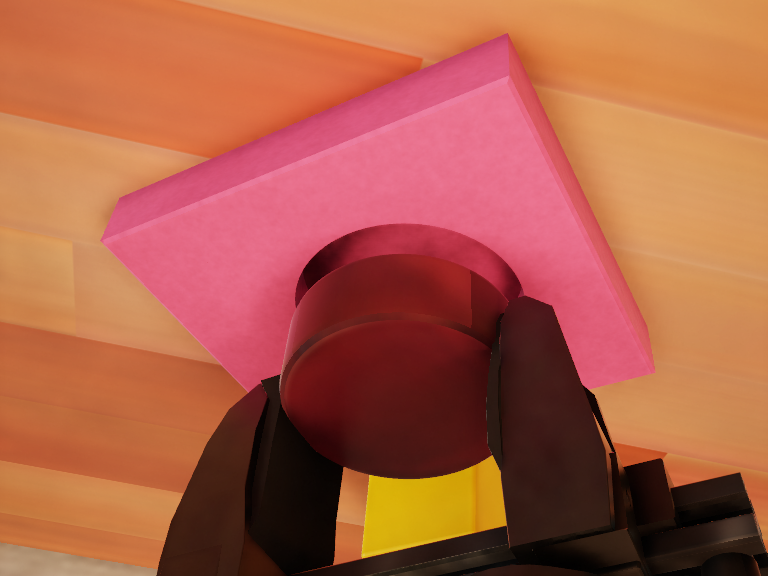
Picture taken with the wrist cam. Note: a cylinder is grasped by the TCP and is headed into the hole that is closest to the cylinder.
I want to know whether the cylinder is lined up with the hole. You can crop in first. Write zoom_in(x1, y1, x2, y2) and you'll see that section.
zoom_in(160, 140, 590, 570)
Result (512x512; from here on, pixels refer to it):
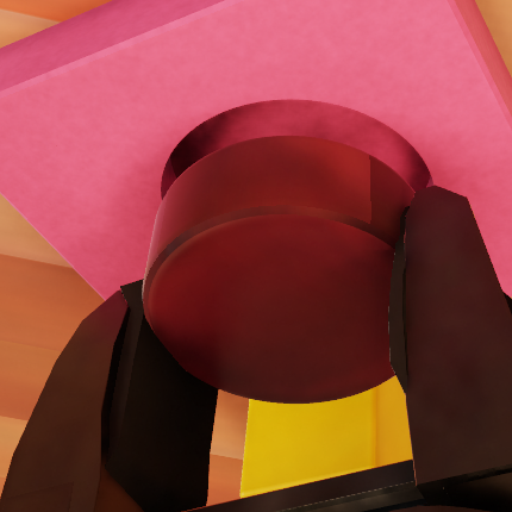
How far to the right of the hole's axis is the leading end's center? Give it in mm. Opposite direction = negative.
-0.3
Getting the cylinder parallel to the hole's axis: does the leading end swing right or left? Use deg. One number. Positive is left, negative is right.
-1.0
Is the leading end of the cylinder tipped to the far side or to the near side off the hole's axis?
far side
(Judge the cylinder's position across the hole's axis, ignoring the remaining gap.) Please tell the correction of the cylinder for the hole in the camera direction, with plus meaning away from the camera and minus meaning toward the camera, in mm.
+1.8 mm
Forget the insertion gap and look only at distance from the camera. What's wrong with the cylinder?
Too close to the camera.
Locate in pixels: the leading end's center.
[292, 236]
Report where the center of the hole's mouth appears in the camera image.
[297, 203]
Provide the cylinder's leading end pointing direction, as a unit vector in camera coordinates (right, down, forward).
[0.05, -0.66, 0.75]
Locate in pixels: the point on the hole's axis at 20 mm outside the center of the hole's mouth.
[289, 301]
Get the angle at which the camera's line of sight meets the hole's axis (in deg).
46.6 degrees
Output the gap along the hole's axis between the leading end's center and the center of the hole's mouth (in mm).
8.8 mm
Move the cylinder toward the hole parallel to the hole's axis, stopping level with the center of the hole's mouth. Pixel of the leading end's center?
[295, 195]
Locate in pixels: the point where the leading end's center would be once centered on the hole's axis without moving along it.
[294, 244]
